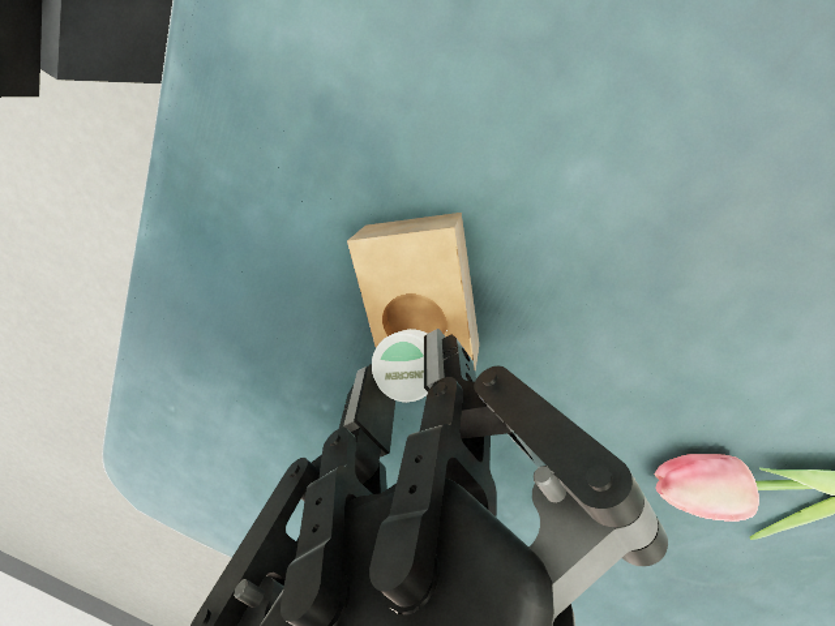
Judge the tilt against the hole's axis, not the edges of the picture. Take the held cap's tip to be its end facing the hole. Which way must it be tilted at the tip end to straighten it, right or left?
left
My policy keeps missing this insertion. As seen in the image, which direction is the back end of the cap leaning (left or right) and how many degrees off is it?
Left, 14 degrees
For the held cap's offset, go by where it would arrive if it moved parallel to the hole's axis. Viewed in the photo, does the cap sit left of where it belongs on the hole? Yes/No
No
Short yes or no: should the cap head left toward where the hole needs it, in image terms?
Yes
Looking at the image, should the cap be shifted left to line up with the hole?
Yes
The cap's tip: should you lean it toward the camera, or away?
toward
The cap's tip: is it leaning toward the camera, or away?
away
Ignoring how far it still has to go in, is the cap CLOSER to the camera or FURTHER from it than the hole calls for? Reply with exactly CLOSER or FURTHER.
FURTHER
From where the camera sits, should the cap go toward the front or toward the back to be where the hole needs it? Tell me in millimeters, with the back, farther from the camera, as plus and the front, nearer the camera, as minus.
-7.7 mm
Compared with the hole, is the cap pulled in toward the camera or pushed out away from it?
Pushed out
